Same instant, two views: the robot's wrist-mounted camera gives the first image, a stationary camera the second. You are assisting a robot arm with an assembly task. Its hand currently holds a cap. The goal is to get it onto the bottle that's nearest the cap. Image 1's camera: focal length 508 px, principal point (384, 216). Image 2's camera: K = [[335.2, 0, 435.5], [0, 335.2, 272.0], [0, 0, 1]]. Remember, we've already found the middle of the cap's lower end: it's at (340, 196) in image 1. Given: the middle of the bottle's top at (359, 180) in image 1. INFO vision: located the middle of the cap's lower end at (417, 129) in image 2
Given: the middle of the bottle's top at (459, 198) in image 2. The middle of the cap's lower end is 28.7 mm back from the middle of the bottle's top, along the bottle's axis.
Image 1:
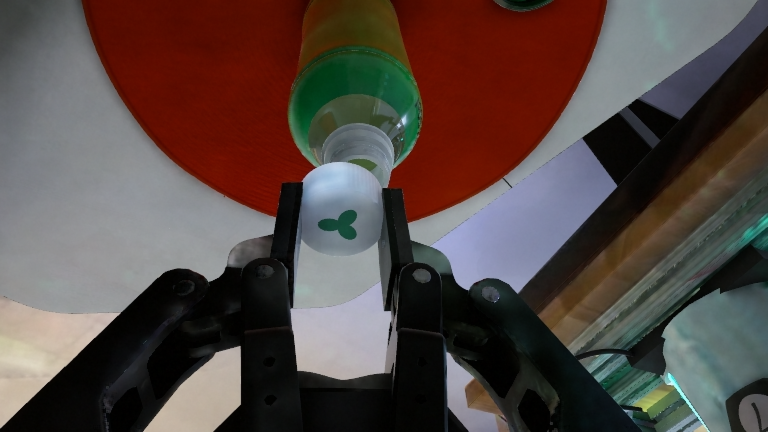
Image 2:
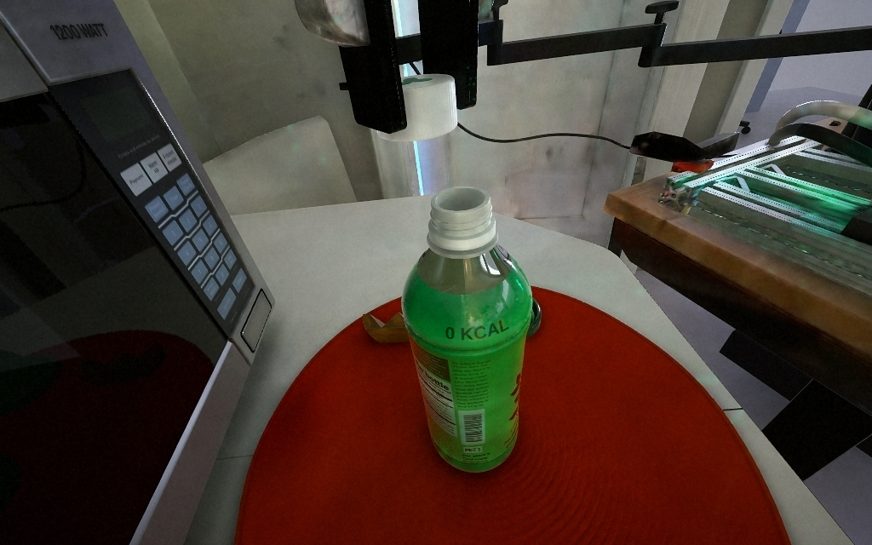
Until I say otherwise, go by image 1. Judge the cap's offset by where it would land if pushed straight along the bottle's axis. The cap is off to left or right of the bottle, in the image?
Left
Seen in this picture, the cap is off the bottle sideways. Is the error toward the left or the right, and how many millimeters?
Toward the left, 7.5 mm
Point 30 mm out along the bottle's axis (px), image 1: (361, 225)
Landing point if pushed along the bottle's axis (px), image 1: (340, 154)
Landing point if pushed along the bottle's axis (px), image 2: (426, 198)
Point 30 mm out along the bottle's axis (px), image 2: (455, 124)
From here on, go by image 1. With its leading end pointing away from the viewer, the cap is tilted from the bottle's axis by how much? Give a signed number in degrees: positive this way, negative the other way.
0
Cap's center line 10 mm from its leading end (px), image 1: (340, 213)
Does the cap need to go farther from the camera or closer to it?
Farther from the camera, by 12.5 mm.
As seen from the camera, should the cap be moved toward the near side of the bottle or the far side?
far
